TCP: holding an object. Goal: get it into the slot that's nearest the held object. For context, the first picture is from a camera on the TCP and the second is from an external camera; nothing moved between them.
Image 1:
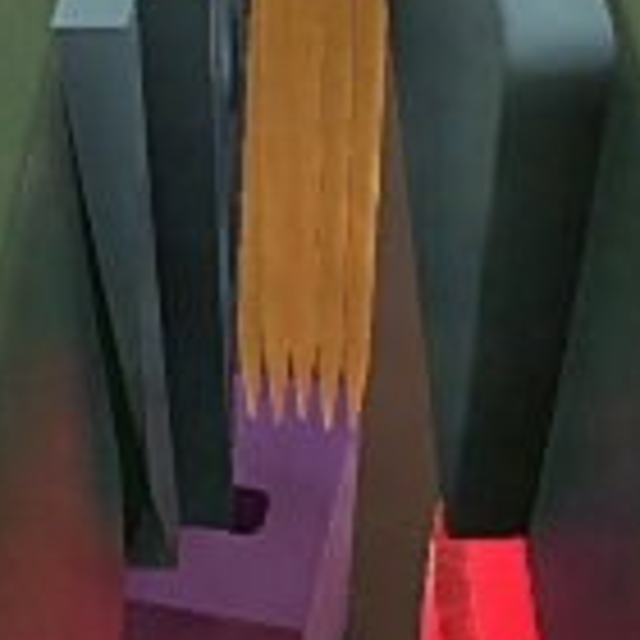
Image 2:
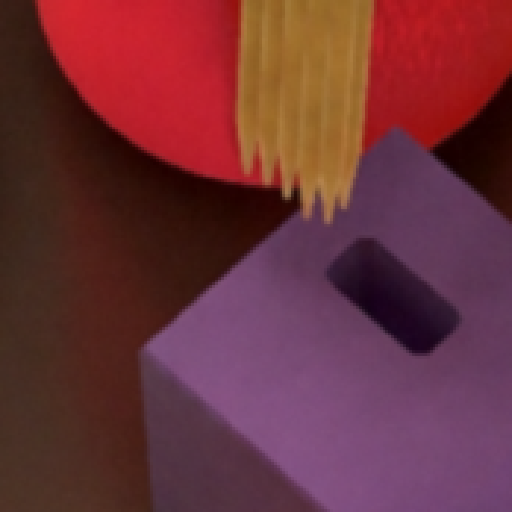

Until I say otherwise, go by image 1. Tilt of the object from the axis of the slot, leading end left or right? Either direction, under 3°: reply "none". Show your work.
Leading end at [304, 418]
30 mm back along its center line: [307, 129]
If it were straight, that would be at [314, 112]
The difference has a component of 7.4 px left
At about 14.67 px/mm, that's 7.4 / 14.67 = 0.5 mm
Its top leans asin(0.5 / 30) = 1° that way, so its leading end points right
=> none
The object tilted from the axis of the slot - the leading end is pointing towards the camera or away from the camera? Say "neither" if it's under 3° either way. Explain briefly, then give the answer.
Leading end at [304, 418]
30 mm back along its center line: [307, 129]
If it were straight, that would be at [314, 112]
The difference has a component of 16.3 px towards the camera
At about 8.1 px/mm, that's 16.3 / 8.1 = 2.0 mm
Its top leans asin(2.0 / 30) = 4° that way, so its leading end points away from the camera
=> Away
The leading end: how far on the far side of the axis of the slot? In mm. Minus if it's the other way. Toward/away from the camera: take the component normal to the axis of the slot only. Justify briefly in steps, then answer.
Image 1: leading end at [304, 418], slot at [200, 503]
Image 2: leading end at [294, 194], slot at [393, 296]
Let g be the gap along the axis, d the offset away from image 1's camera, and s the offset to the right in image 1
s ≈ 8.6 mm
In image 1 it looks 6.6 mm out along the axis: 0.65 g + 0.76 d - 0.04 s = 6.6
In image 2 it looks 8.1 mm out along the axis: 0.48 g - 0.74 d + 0.47 s = 8.1
Solving: g = 9.7 mm, d = 0.8 mm
=> 0.8
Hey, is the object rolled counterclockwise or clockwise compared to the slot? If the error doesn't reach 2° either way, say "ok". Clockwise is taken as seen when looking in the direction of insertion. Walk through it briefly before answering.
Across its leading end, its midline runs from [250, 414] to [357, 422]
Matched to the slot, that would run from [251, 410] to [356, 426]
So it's rolled about 6° counterclockwise
=> Counterclockwise
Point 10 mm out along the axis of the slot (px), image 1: [197, 423]
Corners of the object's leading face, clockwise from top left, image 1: [252, 402], [358, 409], [356, 435], [248, 427]
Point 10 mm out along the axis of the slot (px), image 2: [393, 234]
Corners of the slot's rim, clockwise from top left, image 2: [318, 273], [366, 231], [468, 319], [420, 362]
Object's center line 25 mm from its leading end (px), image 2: [305, 14]
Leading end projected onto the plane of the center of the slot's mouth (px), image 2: [296, 254]
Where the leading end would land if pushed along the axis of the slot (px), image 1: [301, 496]
